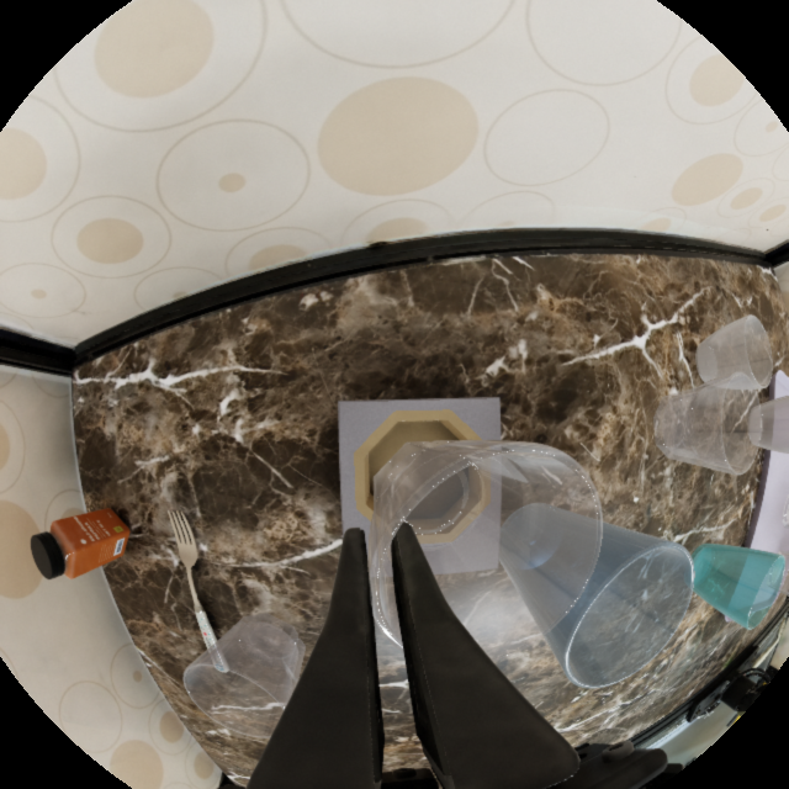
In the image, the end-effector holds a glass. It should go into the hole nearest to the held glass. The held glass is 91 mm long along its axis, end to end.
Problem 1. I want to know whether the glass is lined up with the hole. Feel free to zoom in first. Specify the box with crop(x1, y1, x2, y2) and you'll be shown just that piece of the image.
crop(320, 360, 550, 590)
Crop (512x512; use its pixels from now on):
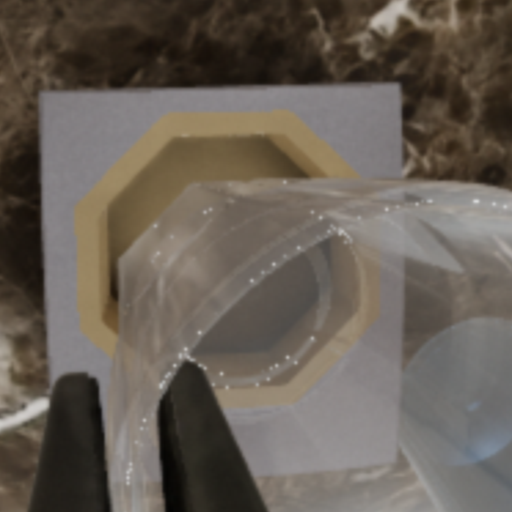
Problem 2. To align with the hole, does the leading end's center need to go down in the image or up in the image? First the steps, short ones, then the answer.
Leading end at x=242, y=300, hole at x=231, y=265
Gap along the axis ≈ 7.0 mm
Pushed straight in, it lands at x=239, y=295
Its miss has a component of 29.9 px down in the image
Scale that way ≈ 3.73 px/mm
Offset = 29.9 / 3.73 = 8.0 mm
=> Up
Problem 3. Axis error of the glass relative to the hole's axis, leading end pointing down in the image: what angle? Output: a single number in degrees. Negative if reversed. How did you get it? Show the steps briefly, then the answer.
Leading end at x=242, y=300
50 mm back along its center line: x=312, y=374
If it were straight, that would be at x=272, y=358
The difference has a component of 19.6 px down in the image
At about 4.99 px/mm, that's 19.6 / 4.99 = 3.9 mm
Its rear end leans asin(3.9 / 50) = 4° that way, so its leading end points up in the image
=> -4
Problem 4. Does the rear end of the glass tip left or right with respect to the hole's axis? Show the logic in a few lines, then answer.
Leading end at x=242, y=300
50 mm back along its center line: x=312, y=374
If it were straight, that would be at x=272, y=358
The difference has a component of 41.5 px right
At about 5.31 px/mm, that's 41.5 / 5.31 = 7.8 mm
Its rear end leans asin(7.8 / 50) = 9° that way, so its leading end points left
=> Right
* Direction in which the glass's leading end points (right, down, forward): [-0.16, 0.01, 0.99]
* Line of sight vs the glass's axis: 23°
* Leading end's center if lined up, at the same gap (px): x=234, y=270
